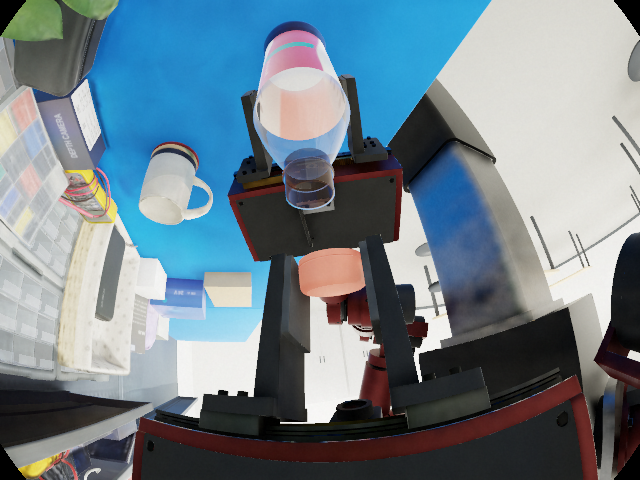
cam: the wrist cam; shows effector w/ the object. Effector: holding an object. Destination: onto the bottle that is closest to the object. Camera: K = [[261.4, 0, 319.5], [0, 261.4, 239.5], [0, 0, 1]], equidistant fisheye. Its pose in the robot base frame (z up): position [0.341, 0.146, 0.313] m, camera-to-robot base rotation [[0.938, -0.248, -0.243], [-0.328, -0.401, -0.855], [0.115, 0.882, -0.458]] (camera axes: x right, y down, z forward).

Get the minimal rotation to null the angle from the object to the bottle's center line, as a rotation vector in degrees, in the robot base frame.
[-3, 2, 0]
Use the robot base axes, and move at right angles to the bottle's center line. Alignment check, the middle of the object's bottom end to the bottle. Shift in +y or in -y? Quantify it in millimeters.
+y, 6 mm
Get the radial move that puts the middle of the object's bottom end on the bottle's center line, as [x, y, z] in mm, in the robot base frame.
[-4.1, 5.5, 0.0]
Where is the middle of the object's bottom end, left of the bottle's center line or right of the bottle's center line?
Right
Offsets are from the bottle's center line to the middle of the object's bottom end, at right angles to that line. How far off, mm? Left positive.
-5 mm
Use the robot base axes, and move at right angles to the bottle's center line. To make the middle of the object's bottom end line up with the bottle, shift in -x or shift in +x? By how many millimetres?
-x, 4 mm
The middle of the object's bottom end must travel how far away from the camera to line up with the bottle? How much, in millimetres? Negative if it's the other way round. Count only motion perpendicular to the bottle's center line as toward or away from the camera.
-4
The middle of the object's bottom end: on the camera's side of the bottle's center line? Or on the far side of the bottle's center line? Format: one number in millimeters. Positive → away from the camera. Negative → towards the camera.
4
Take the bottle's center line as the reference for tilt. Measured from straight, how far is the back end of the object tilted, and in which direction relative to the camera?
4°, away from the camera
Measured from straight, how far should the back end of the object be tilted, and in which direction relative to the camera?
4°, toward the camera
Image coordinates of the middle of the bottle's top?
[310, 195]
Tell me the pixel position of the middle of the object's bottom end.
[330, 259]
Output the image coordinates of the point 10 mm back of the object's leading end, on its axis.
[333, 280]
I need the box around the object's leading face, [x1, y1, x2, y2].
[298, 246, 361, 269]
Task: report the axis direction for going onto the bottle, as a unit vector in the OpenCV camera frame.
[-0.11, -0.88, 0.46]
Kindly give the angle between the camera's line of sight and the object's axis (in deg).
71°
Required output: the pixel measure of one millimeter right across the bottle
2.0
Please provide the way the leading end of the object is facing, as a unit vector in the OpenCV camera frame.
[-0.11, -0.91, 0.40]
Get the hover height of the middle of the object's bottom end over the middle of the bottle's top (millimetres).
34 mm
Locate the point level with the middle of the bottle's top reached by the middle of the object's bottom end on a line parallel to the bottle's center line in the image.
[321, 199]
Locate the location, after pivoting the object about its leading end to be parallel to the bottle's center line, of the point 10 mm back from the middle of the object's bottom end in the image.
[333, 279]
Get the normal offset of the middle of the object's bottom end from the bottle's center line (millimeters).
7 mm
